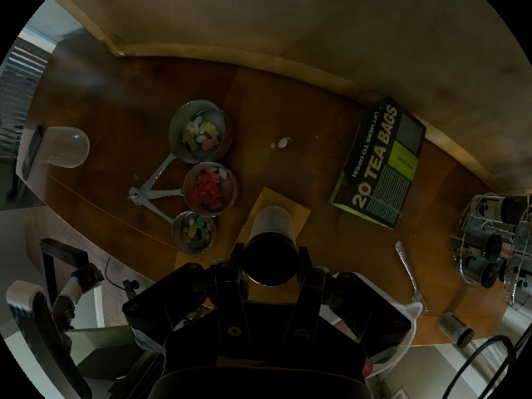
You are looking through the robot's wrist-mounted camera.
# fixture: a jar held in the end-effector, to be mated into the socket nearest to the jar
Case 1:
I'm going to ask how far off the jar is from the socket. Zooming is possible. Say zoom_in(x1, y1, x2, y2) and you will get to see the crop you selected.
zoom_in(230, 170, 330, 270)
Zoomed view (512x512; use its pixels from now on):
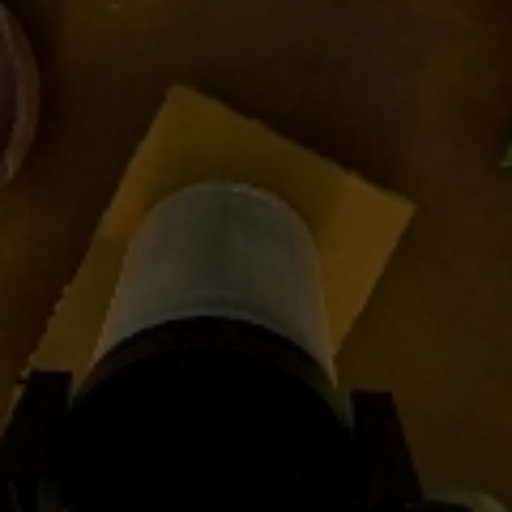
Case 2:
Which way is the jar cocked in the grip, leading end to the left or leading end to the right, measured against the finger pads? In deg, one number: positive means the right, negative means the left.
1
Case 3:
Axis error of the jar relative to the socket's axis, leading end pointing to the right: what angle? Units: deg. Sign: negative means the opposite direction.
1
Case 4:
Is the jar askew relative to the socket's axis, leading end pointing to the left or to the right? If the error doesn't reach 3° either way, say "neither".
neither
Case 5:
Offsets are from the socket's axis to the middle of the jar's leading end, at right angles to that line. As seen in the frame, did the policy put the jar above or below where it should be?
Above
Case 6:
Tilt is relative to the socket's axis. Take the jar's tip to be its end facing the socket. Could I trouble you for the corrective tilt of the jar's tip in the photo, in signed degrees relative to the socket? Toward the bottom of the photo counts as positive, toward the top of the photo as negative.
+11°
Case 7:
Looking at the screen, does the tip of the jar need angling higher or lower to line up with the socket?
Lower
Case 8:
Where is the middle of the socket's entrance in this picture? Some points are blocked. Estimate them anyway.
(223, 274)
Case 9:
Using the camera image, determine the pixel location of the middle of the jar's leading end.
(222, 269)
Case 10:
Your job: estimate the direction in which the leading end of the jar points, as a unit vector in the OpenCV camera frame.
[0.06, -0.25, 0.97]
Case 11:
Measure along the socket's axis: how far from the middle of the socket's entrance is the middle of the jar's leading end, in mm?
Unclear when looking along the axis: about 0 to 19 mm. A look from the side would help.
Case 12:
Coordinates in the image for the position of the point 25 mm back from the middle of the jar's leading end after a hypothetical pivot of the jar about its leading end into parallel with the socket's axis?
(220, 290)
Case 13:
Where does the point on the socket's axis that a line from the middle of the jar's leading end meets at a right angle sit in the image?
(222, 280)
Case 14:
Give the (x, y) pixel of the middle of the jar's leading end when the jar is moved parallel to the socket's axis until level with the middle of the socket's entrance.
(223, 264)
